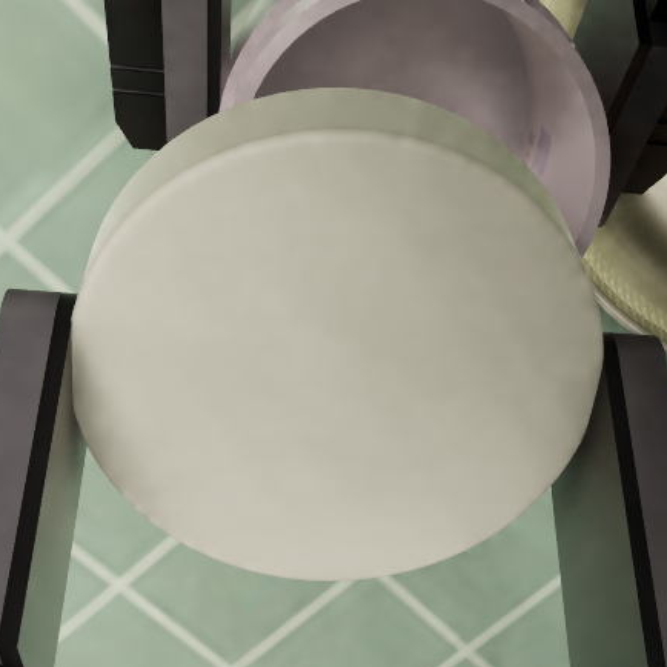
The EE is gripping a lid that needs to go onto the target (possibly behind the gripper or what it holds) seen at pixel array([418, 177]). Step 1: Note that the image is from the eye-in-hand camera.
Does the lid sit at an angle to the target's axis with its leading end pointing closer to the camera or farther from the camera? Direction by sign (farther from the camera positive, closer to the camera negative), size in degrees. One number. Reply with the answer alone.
-8

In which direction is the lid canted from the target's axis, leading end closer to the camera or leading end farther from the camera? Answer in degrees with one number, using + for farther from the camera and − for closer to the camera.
-8

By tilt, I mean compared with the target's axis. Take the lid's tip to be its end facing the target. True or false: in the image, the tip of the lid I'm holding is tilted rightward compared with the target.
True

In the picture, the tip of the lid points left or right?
right

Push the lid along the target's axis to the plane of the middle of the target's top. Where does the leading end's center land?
[331, 273]

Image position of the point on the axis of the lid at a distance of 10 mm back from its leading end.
[340, 377]

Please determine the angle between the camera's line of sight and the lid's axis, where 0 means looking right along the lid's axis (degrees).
31°

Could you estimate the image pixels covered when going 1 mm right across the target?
8.6

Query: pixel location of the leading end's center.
[337, 325]

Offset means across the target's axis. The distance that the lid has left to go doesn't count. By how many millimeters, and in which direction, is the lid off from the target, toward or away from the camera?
9.0 mm away from the camera

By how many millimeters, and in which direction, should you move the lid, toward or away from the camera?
9.0 mm toward the camera

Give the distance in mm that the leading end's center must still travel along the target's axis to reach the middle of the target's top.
16.1 mm

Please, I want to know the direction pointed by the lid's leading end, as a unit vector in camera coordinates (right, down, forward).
[-0.08, -0.54, 0.84]

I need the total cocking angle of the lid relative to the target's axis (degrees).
8°
